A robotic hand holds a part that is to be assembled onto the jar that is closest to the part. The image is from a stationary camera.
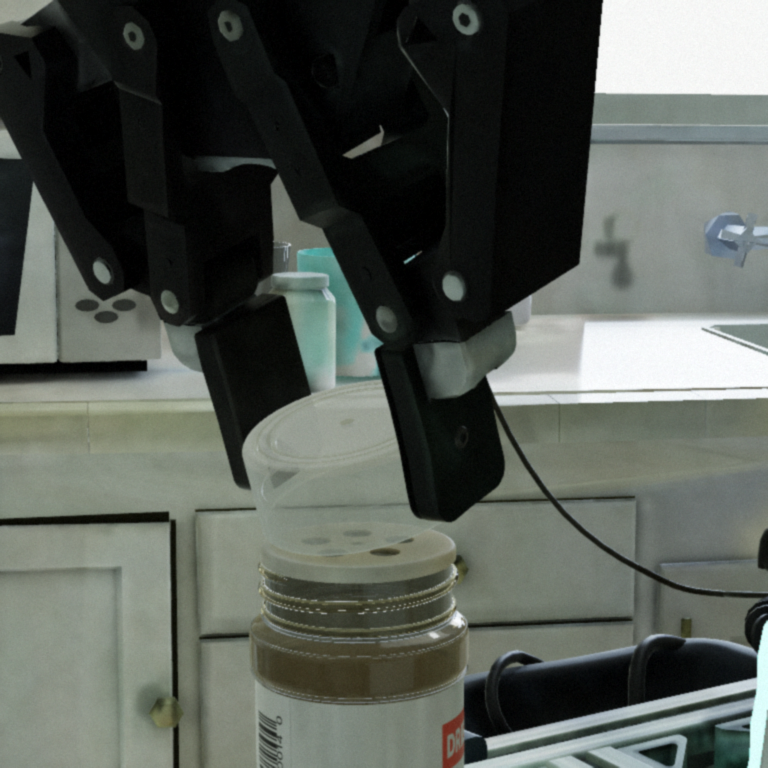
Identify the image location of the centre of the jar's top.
x=358, y=542
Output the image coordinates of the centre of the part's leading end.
x=366, y=502
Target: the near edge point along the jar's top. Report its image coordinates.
x=358, y=567
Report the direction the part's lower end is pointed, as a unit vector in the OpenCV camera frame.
[0.21, 0.91, 0.35]
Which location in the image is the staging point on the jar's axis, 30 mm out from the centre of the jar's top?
x=356, y=395
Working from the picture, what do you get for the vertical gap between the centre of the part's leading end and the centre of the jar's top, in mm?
7.4
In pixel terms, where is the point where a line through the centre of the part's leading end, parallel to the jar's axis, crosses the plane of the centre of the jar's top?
x=367, y=538
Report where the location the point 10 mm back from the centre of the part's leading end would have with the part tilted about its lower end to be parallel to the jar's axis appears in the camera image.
x=366, y=454
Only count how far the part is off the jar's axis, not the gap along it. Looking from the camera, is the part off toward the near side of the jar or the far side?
Far side
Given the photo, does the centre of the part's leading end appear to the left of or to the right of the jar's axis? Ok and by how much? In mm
1.9 mm right
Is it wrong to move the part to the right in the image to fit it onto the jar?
Yes
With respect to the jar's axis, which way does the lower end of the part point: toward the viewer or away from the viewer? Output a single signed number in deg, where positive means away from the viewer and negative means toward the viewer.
13
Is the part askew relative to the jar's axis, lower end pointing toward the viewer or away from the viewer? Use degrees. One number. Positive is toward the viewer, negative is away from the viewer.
-13
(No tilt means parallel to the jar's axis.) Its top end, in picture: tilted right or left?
left
